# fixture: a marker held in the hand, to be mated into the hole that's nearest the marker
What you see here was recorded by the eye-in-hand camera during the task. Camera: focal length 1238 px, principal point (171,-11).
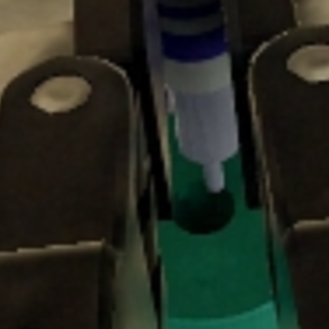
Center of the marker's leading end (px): (215,189)
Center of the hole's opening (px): (202,207)
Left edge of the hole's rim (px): (169,210)
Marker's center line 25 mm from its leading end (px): (196,39)
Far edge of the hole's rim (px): (200,180)
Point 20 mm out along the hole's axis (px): (192,113)
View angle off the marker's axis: 48°
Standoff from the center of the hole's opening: 3.7 mm
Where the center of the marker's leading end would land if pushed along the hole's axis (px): (217,206)

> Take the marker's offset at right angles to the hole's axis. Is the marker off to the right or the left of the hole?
It's off to the right.

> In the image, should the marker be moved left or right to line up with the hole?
Left

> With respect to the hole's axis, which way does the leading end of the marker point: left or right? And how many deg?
Right, 1°

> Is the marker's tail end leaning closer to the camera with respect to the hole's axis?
No

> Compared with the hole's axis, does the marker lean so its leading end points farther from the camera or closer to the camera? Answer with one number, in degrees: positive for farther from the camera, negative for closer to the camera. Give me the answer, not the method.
-11
